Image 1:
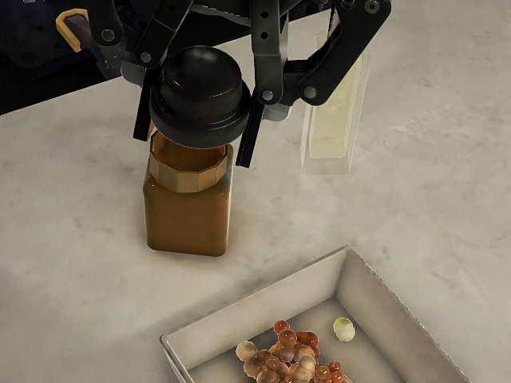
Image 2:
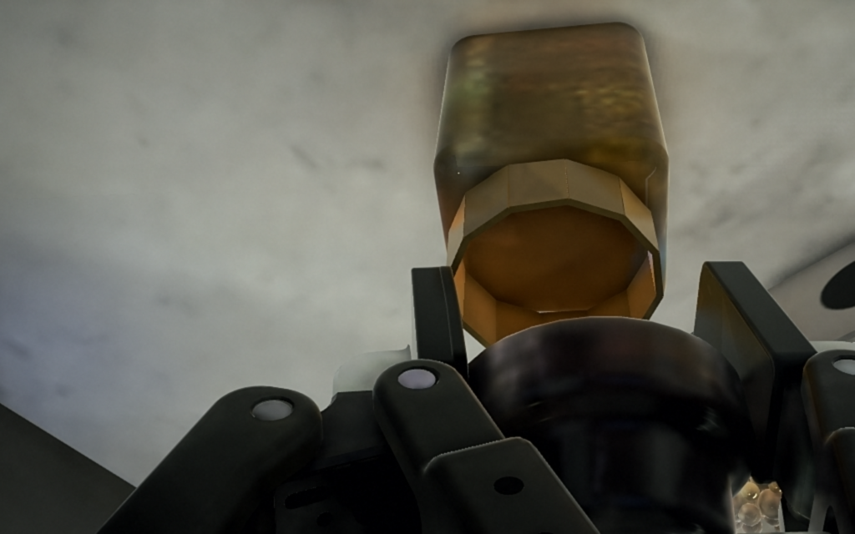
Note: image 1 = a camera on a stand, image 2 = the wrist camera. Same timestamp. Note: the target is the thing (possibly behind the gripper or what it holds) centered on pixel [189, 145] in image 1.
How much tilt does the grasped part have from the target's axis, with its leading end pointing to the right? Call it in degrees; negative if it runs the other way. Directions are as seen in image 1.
0
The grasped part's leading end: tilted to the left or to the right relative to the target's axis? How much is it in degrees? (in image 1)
0 degrees
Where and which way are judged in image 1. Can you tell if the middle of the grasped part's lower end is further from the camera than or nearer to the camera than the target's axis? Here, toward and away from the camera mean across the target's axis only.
nearer
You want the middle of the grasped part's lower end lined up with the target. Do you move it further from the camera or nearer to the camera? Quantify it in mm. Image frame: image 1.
3.8 mm further
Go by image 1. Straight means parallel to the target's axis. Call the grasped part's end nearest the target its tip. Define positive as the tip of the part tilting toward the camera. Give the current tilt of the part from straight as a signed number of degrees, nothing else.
-7
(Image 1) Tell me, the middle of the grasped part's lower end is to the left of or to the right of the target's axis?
right
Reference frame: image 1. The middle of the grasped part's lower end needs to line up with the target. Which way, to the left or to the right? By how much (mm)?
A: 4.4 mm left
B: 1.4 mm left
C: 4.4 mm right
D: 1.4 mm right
A
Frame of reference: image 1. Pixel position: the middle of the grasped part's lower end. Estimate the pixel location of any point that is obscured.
(199, 115)
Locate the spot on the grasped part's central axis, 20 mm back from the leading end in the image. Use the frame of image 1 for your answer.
(201, 86)
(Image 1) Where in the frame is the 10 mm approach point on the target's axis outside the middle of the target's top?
(189, 130)
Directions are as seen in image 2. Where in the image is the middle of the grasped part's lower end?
(590, 397)
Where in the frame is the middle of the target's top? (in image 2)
(554, 288)
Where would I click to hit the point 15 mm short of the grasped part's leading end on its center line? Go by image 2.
(600, 478)
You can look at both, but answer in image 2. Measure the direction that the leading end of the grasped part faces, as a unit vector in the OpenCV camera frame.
[0.03, -0.71, 0.70]
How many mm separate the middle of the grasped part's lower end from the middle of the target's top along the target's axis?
24.1 mm
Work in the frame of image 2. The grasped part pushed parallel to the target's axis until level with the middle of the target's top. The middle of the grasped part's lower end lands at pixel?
(581, 301)
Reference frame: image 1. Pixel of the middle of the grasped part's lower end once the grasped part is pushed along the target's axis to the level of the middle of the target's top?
(198, 151)
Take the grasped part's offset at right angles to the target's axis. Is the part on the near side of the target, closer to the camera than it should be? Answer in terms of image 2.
No
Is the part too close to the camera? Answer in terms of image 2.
No.
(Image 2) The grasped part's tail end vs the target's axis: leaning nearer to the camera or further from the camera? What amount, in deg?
7 degrees further
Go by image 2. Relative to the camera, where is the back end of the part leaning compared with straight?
Away from the camera
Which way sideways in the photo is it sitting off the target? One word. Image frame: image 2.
right
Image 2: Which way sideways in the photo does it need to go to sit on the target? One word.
left
